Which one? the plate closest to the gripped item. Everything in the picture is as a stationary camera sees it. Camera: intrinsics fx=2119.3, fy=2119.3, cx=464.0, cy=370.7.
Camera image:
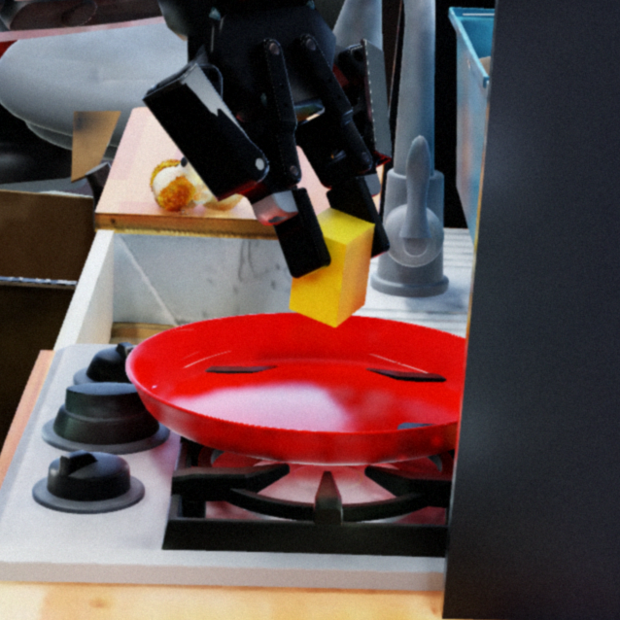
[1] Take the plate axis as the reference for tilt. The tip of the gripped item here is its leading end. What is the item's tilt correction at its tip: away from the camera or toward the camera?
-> The tip needs 3° toward the camera.
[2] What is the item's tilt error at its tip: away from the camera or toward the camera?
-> The tip is off by 3° away from the camera.
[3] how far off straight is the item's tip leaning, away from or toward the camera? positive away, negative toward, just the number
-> +3°
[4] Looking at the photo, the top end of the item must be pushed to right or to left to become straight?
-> left
